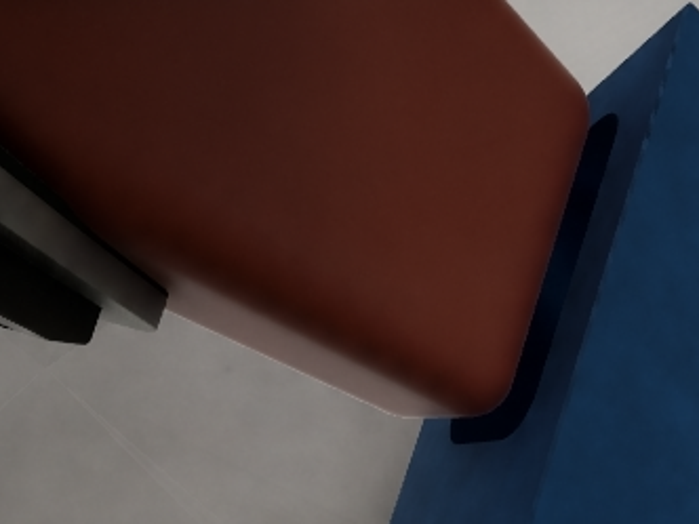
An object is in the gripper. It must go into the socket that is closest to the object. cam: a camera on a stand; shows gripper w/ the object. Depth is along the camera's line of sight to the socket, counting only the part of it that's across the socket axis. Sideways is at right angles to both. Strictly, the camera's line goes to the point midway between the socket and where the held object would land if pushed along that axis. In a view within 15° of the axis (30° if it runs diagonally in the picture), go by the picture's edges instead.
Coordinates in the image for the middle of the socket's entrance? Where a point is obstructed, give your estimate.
(526, 287)
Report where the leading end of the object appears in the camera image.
(505, 274)
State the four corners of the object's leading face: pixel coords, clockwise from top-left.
(500, 163), (599, 118), (510, 413), (420, 415)
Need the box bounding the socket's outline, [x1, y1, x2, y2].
[442, 95, 628, 446]
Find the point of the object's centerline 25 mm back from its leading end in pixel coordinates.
(399, 195)
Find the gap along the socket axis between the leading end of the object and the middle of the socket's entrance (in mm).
6.9
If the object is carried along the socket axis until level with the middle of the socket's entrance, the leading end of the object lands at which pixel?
(534, 290)
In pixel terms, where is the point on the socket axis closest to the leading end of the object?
(497, 271)
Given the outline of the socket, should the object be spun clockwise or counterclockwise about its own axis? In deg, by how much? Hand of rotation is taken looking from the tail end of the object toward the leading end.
1.5 deg clockwise
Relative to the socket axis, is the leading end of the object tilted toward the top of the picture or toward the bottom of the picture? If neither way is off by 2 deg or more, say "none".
Down
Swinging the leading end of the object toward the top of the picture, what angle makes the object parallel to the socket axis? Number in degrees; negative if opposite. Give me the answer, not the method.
6.2
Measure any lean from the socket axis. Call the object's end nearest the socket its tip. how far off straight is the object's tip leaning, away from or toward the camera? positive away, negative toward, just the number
+12.3°
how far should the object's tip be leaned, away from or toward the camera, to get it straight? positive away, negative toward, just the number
-12.3°
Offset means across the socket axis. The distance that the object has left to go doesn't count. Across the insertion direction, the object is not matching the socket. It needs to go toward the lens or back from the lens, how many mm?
Back from the lens, 5.1 mm.
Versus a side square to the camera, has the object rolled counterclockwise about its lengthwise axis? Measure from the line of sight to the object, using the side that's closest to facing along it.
Yes
